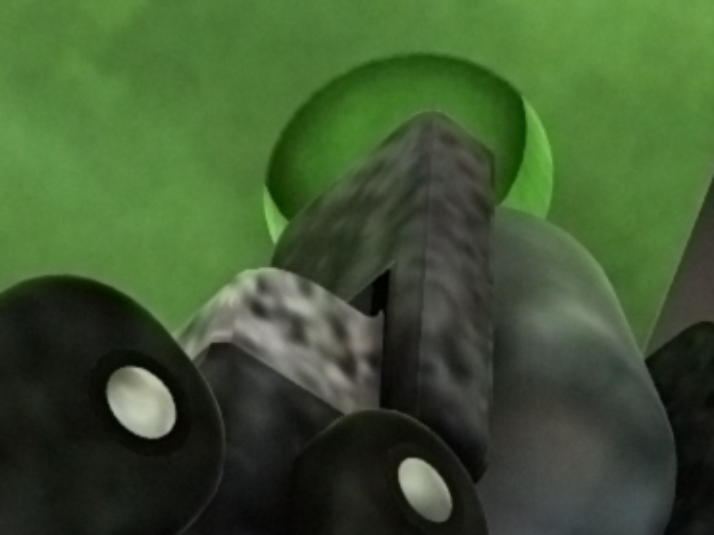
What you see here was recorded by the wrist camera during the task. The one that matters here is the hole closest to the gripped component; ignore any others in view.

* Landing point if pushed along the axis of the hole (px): [414, 212]

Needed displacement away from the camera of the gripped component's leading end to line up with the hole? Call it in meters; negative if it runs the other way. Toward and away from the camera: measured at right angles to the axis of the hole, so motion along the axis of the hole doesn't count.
-0.0029

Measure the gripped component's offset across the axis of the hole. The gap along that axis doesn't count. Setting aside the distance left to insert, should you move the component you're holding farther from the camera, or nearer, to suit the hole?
Nearer
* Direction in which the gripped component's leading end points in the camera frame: [-0.13, -0.34, 0.93]
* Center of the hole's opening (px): [411, 189]
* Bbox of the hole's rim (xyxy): [264, 52, 552, 318]
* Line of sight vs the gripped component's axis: 33 degrees
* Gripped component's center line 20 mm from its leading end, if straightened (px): [504, 484]

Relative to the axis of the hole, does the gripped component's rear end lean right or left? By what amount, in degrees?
Left, 4 degrees
